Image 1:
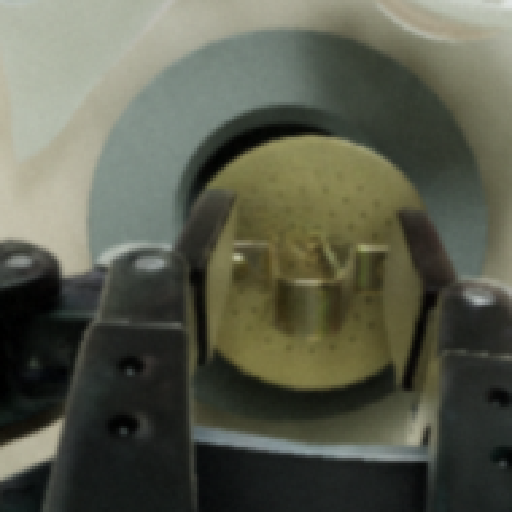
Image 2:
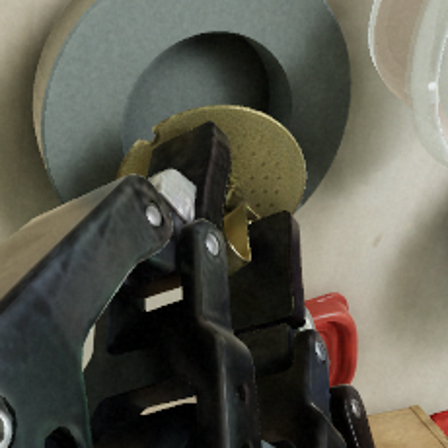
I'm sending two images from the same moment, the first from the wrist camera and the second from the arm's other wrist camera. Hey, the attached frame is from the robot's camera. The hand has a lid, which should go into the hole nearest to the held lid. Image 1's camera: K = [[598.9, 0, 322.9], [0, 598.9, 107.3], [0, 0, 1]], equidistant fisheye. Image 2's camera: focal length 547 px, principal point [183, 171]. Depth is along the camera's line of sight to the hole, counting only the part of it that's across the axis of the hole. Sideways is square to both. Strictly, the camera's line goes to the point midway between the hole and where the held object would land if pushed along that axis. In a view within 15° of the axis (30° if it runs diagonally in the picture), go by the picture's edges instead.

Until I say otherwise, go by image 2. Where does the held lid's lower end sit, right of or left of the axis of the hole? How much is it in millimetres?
14.4 mm left

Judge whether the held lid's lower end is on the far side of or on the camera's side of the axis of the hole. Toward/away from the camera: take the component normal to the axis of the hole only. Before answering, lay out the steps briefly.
Leading end at [210, 189], hole at [210, 125]
Gap along the axis ≈ 17.7 mm
Pushed straight in, it lands at [189, 166]
Its miss has a component of 14.3 px away from the camera
Scale that way ≈ 2.6 px/mm
Offset = 14.3 / 2.6 = 5.5 mm
So: far side

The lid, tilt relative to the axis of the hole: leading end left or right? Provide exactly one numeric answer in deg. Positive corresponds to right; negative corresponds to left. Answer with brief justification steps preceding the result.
Leading end at [210, 189]
30 mm back along its center line: [231, 256]
If it were straight, that would be at [254, 240]
The difference has a component of 27.8 px left
At about 3.86 px/mm, that's 27.8 / 3.86 = 7.2 mm
Its tail end leans asin(7.2 / 30) = 14° that way, so its leading end points right
So: 14
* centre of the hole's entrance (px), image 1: [288, 214]
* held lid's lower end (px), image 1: [310, 266]
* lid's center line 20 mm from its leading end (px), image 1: [312, 284]
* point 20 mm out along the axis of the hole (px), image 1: [290, 201]
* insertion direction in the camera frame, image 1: [-0.07, 0.33, 0.94]
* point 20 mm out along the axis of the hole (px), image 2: [236, 148]
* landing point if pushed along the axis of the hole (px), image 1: [307, 271]

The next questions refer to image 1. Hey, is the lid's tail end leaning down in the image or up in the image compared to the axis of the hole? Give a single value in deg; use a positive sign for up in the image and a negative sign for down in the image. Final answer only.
-14

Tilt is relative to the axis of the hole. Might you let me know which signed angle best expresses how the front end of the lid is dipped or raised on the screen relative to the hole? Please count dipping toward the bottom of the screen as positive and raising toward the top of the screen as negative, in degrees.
-14°
